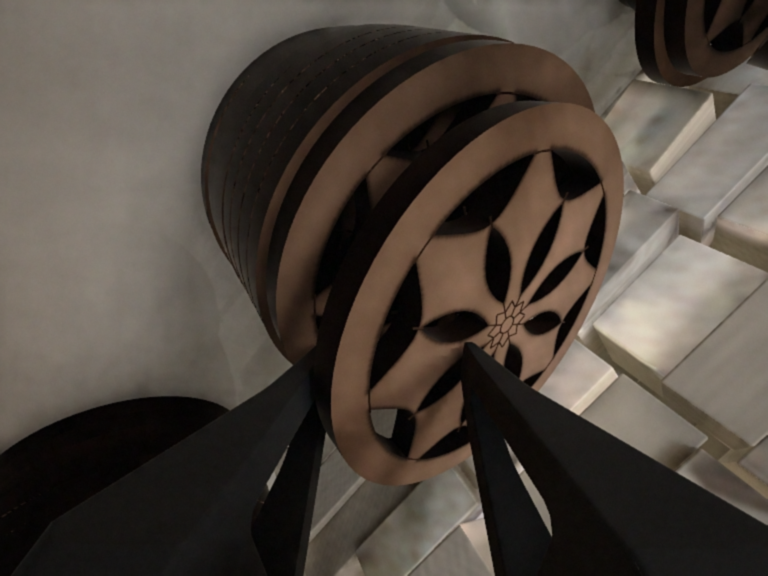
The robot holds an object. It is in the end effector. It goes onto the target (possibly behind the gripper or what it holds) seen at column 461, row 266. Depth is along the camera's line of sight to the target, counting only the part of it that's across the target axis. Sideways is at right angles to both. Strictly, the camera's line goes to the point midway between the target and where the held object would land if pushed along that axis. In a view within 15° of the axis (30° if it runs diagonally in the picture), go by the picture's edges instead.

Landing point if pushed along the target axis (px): (459, 289)
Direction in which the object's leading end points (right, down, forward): [-0.58, -0.42, 0.70]
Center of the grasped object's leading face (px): (485, 311)
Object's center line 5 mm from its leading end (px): (496, 318)
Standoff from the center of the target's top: 14 mm
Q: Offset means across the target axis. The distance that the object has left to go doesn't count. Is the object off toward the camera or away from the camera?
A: away from the camera
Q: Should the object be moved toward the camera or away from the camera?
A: toward the camera
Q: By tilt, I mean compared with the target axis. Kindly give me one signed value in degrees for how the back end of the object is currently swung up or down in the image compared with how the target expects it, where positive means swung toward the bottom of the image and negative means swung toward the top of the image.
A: -9°
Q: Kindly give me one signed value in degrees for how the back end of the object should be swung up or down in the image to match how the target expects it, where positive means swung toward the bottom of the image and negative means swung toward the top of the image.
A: +9°
